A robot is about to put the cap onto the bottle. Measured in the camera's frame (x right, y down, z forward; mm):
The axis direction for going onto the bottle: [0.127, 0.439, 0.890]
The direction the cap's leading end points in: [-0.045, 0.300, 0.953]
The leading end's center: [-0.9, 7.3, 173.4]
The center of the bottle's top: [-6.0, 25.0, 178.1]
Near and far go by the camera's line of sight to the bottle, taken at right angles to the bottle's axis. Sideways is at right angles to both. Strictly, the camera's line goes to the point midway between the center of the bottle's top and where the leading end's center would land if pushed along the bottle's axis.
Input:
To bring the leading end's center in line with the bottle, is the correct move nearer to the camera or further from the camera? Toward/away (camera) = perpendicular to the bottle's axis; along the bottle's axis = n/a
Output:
Nearer

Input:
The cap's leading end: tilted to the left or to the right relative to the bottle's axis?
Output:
Left

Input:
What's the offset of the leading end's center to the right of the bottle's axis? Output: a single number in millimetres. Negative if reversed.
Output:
+11.1

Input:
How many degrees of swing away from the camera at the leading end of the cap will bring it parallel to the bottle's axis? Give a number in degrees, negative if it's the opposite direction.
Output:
-12
